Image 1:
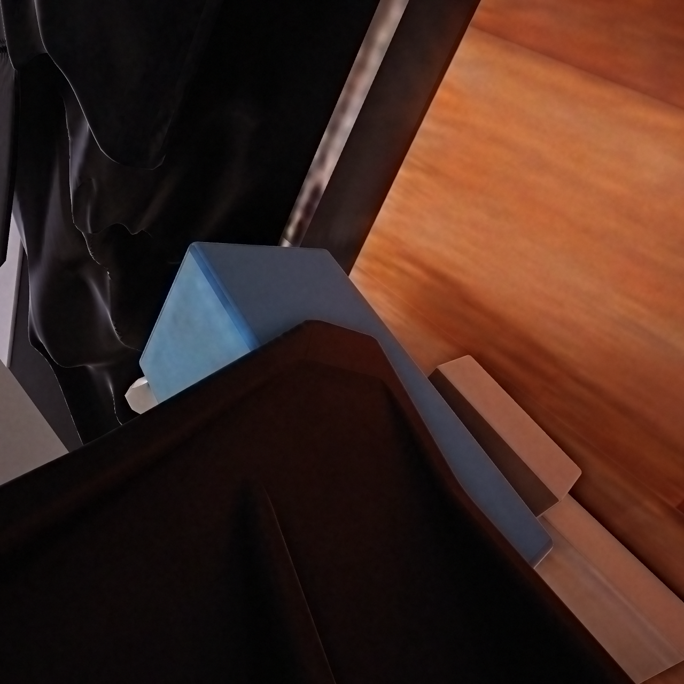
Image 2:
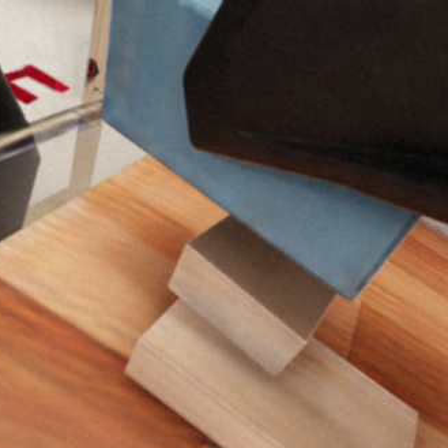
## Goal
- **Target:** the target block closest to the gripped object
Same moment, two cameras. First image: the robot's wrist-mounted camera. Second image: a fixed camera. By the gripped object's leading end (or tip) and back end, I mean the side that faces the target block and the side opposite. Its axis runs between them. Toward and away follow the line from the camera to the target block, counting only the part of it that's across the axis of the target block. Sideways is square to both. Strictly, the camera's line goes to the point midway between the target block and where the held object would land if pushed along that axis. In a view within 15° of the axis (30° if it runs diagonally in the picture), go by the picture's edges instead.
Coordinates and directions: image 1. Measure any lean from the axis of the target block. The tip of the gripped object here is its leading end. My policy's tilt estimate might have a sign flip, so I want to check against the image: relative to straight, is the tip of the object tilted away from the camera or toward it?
The tip is tilted toward the camera.
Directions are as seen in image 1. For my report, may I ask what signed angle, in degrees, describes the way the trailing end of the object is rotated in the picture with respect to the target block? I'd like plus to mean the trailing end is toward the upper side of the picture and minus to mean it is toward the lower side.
+4°
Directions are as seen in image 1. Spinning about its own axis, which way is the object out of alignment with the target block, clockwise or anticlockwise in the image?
It's out clockwise.
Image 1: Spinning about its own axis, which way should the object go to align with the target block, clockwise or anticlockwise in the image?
It should go anticlockwise.
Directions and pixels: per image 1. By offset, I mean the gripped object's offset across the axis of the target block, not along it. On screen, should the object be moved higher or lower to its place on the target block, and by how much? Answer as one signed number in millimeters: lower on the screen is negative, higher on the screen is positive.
-14 mm
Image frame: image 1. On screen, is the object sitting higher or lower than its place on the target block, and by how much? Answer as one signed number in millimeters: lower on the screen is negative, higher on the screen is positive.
+14 mm
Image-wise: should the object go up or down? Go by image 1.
Down
